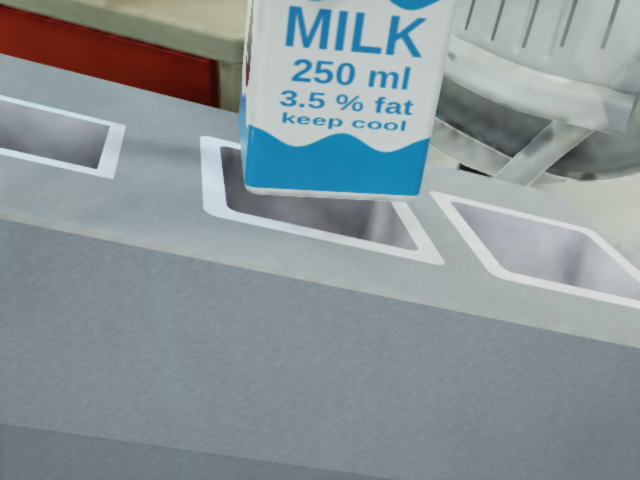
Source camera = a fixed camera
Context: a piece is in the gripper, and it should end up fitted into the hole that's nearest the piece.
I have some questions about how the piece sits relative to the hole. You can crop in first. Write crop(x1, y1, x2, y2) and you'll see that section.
crop(150, 0, 530, 380)
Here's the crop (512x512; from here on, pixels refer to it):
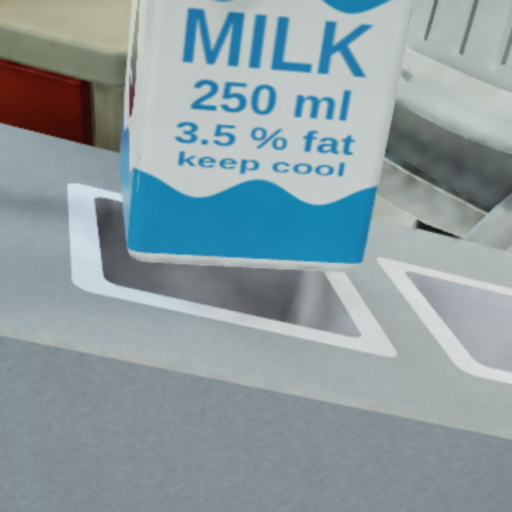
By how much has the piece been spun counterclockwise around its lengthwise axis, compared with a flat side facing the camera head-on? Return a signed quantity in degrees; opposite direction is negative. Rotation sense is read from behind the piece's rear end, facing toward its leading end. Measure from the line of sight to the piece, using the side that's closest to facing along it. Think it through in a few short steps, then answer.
Across its leading end, its midline runs from (122, 217) to (336, 230)
Square to the camera, that would run from (123, 209) to (338, 238)
So it's rolled about 11° counterclockwise
=> 11
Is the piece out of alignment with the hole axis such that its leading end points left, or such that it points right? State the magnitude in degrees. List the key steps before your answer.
Leading end at (231, 224)
30 mm back along its center line: (253, 57)
If it were straight, that would be at (283, 60)
The difference has a component of 28.4 px left
At about 6.01 px/mm, that's 28.4 / 6.01 = 4.7 mm
Its rear end leans asin(4.7 / 30) = 9° that way, so its leading end points right
=> Right, 9°
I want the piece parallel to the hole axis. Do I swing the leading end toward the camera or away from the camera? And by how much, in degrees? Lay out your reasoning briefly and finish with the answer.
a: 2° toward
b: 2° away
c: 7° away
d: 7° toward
If it were straight, the piece would be seen about 74° from end-on
It's seen about 67° from end-on
Its rear end leans 74 - 67 = 7° toward the camera, so its leading end points away from the camera
=> d
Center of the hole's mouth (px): (219, 262)
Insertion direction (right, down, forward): [-0.29, 0.89, 0.36]
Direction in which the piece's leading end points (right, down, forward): [-0.12, 0.87, 0.47]
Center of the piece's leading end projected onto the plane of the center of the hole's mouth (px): (219, 261)
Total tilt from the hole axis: 11°
